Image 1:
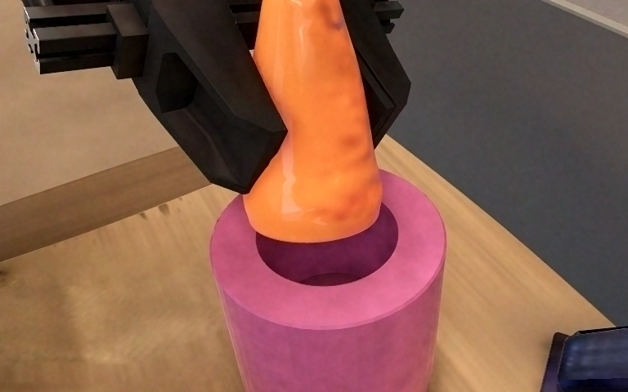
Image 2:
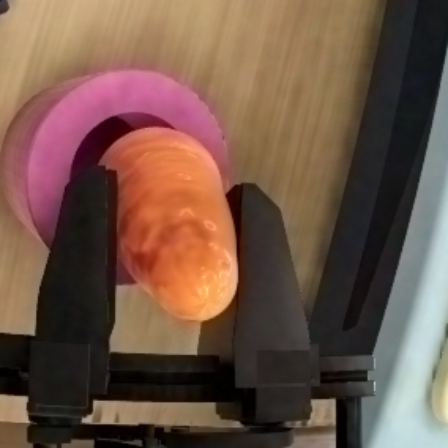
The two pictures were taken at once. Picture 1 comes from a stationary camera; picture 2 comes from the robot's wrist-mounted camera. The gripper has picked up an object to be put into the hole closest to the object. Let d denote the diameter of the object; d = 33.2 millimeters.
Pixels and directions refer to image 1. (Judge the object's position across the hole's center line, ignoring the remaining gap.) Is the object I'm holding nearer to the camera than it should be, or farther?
It's nearer than it should be.
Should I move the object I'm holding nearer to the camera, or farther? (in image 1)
I should move it farther.
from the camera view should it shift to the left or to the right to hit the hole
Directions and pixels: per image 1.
to the right
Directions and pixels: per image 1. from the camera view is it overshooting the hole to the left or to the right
to the left
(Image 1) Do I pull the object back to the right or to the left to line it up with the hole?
right
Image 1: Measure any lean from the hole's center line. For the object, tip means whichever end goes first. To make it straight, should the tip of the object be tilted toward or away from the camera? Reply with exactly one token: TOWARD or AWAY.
AWAY
